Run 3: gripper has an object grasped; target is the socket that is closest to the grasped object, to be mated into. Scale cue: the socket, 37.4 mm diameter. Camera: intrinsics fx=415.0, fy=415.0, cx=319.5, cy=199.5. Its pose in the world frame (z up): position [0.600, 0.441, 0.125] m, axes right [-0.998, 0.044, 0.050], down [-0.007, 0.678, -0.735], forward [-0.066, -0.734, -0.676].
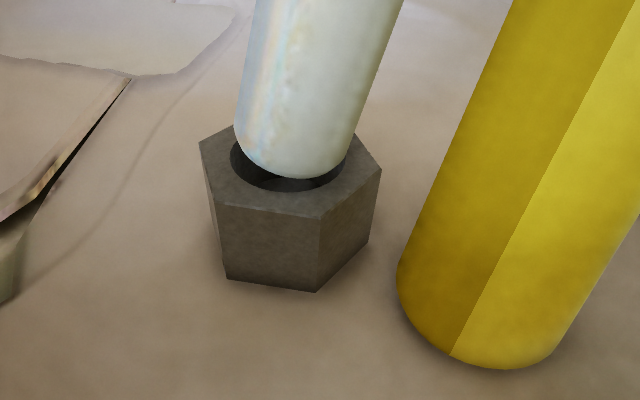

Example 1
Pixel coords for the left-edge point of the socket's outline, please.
(229, 153)
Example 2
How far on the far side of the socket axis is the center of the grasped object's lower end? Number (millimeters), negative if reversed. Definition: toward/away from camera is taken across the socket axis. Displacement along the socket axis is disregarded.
0.6
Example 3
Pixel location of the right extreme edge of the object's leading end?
(341, 149)
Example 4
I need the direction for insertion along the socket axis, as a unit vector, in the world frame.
[0.00, 0.00, -1.00]
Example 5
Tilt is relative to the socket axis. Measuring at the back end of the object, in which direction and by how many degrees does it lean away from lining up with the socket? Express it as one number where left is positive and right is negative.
-12°
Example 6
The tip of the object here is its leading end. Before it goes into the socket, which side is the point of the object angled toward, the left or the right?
It's angled toward the left.
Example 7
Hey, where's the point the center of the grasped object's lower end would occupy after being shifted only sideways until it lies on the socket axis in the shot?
(288, 141)
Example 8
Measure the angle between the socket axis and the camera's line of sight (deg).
54 degrees
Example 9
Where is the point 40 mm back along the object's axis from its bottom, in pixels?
(323, 20)
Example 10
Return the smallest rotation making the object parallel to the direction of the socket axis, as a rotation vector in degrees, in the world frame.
[6, 12, 0]
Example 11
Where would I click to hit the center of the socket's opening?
(288, 154)
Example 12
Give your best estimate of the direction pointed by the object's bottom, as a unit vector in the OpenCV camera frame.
[-0.26, 0.65, 0.71]
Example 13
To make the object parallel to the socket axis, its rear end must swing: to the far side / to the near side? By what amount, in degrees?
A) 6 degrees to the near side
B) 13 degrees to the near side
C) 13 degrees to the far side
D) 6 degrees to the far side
D
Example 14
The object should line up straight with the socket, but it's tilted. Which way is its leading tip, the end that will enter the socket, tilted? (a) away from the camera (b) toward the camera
a
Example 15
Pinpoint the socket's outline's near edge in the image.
(288, 192)
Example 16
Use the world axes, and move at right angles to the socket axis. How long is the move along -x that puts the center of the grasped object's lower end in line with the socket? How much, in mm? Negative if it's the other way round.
-0.5
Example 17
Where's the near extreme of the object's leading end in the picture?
(288, 179)
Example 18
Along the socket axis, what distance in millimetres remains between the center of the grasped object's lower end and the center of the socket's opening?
4.9 mm
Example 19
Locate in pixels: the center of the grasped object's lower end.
(289, 140)
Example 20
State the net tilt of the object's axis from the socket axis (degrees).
13 degrees
